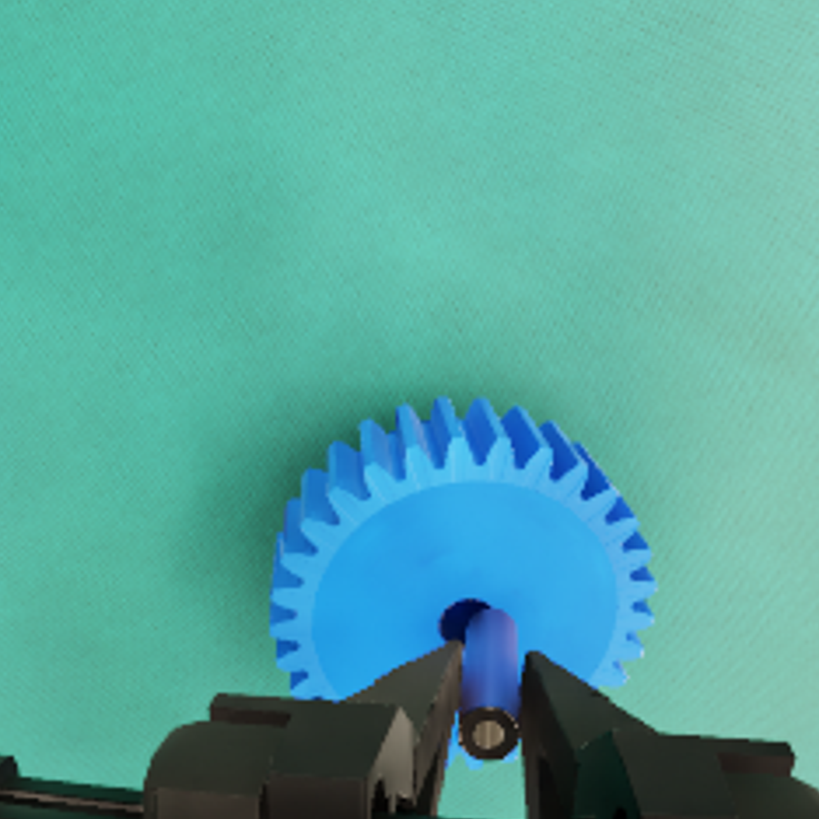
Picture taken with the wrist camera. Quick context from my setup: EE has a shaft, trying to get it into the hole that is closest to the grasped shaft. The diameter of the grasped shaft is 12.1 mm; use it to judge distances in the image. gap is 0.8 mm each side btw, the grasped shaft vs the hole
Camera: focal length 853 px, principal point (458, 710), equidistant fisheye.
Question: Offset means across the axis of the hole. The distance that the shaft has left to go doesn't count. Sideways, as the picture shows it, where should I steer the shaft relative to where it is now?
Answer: Further left
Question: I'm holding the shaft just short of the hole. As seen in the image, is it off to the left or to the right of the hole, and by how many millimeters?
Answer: To the right, 5 mm
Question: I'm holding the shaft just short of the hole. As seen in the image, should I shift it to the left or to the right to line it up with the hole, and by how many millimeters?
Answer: To the left, 5 mm
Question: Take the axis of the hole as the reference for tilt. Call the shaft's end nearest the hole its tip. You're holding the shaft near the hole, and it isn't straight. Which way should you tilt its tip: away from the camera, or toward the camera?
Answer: toward
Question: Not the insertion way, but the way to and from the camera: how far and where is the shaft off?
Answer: 2 mm too far from the camera
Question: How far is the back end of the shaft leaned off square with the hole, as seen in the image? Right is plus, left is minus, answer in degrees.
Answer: -7°
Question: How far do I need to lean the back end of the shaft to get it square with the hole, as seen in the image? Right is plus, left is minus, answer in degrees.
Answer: 7°
